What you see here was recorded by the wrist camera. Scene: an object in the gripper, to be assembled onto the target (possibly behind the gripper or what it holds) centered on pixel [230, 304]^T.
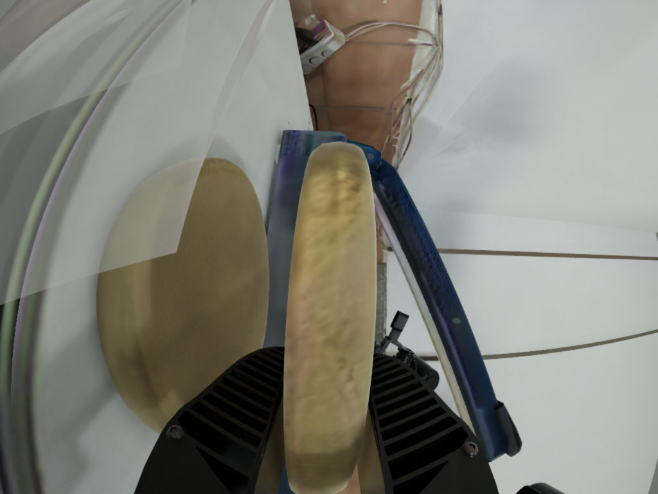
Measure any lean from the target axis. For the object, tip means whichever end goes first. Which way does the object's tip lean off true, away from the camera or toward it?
Toward
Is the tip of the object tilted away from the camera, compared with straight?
No
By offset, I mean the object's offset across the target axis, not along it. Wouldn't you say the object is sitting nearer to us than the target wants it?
Yes
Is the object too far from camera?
No
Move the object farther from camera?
Yes
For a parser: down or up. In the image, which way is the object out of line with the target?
down
